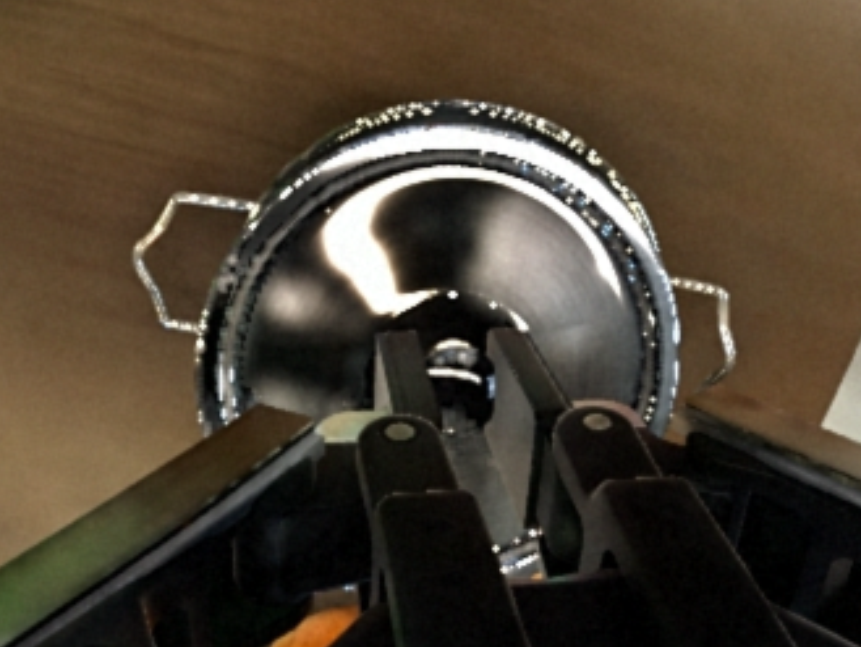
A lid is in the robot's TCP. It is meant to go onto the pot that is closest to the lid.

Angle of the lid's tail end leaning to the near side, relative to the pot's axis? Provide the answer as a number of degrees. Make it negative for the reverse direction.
12
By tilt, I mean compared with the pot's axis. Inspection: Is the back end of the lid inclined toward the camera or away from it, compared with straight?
The back end is inclined 12° toward the camera.
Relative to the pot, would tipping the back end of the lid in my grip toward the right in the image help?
No
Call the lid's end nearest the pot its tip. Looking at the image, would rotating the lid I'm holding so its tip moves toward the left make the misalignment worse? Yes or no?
Yes
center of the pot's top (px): (447,324)
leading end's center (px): (445,375)
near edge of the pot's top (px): (425,99)
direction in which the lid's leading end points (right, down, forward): [0.05, -0.13, 0.99]
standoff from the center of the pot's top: 24.6 mm
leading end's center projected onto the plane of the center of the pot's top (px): (441,322)
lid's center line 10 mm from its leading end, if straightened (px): (446,400)
